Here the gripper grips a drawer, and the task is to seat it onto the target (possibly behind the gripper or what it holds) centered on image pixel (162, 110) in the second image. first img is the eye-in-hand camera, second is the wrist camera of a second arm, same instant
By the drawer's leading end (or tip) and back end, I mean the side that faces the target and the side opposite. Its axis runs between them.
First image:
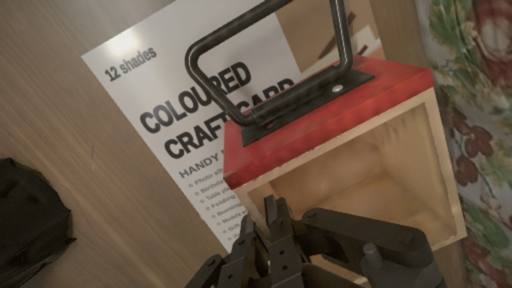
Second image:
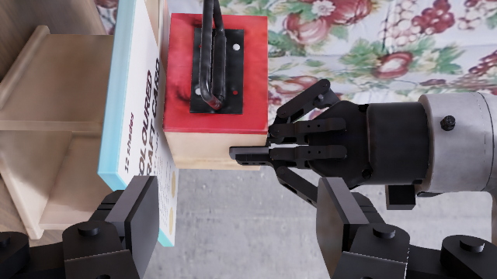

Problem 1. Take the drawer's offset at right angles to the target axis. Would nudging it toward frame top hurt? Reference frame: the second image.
Yes
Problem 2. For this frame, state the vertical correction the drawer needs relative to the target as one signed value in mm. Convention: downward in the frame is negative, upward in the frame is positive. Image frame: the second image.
-13.2 mm
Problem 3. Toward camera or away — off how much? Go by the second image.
22.0 mm away from the camera.
